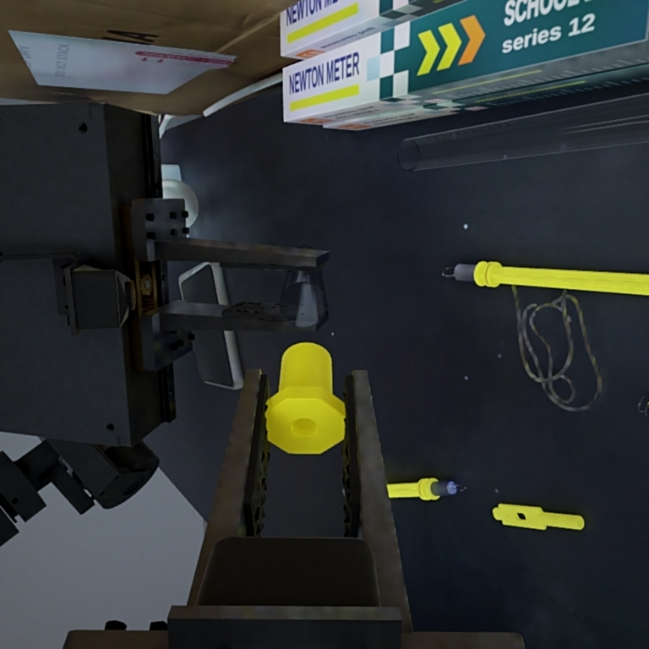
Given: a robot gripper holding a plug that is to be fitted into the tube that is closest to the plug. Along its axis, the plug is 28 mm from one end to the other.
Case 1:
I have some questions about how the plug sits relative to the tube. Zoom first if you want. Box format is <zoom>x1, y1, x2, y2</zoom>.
<zoom>170, 260, 430, 520</zoom>
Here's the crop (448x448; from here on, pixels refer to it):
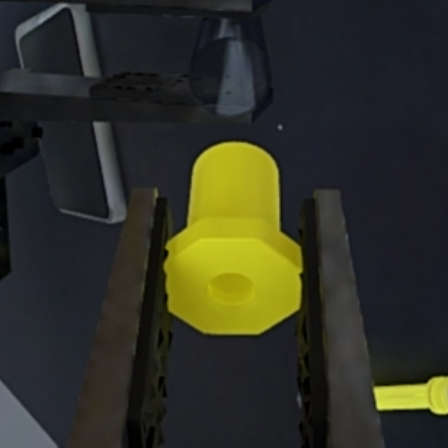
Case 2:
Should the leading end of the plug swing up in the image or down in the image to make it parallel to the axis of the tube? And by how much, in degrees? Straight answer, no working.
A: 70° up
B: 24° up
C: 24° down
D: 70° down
C
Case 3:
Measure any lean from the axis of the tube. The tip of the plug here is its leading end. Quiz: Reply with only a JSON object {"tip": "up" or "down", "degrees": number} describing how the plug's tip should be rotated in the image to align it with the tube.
{"tip": "down", "degrees": 24}
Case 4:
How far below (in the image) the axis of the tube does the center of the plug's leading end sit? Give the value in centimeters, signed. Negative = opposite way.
1.03
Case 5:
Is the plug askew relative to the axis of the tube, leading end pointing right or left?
Right
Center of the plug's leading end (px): (235, 173)
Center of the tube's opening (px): (229, 78)
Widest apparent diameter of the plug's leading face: 85 px
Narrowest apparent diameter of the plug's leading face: 63 px
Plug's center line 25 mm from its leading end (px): (231, 273)
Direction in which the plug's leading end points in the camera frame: [0.00, -0.62, 0.79]
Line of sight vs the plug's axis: 42°
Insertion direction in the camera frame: [-0.03, -0.24, 0.97]
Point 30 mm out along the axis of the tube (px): (228, 110)
